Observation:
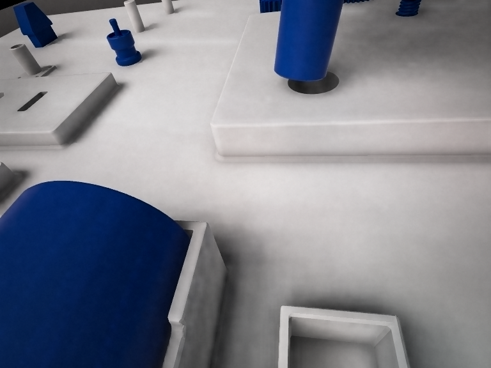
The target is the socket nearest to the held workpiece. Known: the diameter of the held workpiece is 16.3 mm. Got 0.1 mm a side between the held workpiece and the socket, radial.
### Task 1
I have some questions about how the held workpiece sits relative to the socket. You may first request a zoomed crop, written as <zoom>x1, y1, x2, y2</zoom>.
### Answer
<zoom>240, 0, 420, 180</zoom>
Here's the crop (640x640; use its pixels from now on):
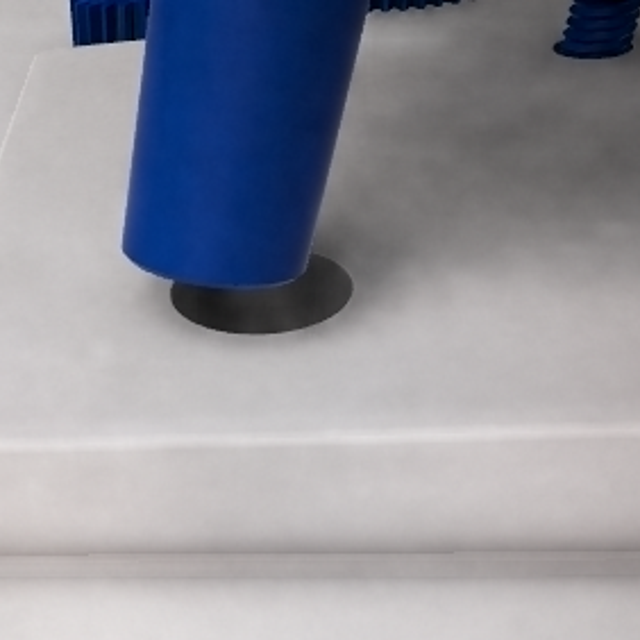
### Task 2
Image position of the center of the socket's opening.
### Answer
(260, 287)
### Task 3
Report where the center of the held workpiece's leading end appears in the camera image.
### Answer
(212, 260)
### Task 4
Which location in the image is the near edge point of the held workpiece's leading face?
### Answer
(211, 289)
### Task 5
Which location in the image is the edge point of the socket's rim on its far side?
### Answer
(260, 246)
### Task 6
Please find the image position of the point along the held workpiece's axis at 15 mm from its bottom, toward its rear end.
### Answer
(246, 64)
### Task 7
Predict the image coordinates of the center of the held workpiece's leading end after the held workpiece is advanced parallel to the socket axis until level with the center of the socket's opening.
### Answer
(210, 319)
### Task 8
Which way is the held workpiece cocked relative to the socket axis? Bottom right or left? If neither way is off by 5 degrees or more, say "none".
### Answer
Left
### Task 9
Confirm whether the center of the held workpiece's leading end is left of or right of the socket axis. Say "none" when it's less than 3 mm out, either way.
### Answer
Left
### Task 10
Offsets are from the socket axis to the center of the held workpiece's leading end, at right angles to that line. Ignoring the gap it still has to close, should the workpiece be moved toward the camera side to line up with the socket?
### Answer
No
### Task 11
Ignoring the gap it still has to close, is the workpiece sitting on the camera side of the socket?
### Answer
Yes
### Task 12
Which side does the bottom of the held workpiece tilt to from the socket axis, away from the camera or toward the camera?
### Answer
Toward
